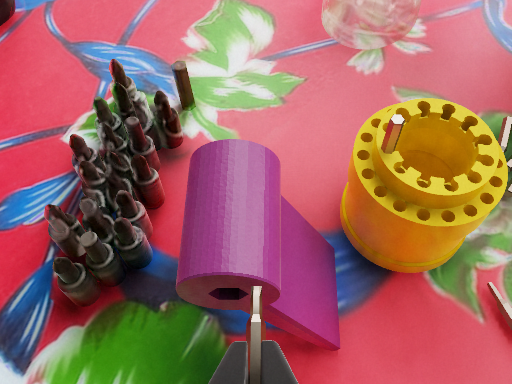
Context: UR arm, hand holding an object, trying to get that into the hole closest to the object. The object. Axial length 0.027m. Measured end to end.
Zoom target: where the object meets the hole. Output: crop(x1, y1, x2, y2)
crop(180, 184, 380, 384)
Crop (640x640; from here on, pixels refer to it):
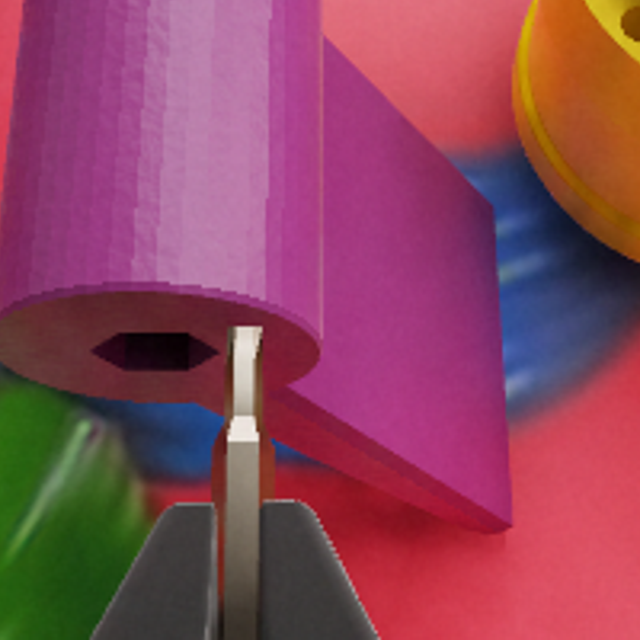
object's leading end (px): [244, 327]
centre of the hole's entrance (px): [154, 352]
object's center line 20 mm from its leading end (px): [241, 608]
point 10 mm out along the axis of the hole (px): [147, 479]
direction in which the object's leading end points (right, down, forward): [0.01, -0.87, 0.49]
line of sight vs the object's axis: 71°
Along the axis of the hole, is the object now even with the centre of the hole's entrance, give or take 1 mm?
yes
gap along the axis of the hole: 0.6 mm
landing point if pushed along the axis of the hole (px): [245, 320]
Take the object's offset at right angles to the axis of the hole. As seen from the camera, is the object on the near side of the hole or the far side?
near
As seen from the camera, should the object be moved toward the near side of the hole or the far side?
far
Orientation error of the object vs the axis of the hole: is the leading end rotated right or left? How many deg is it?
left, 1°
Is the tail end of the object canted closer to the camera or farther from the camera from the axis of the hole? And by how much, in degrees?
farther, 1°
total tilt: 1°
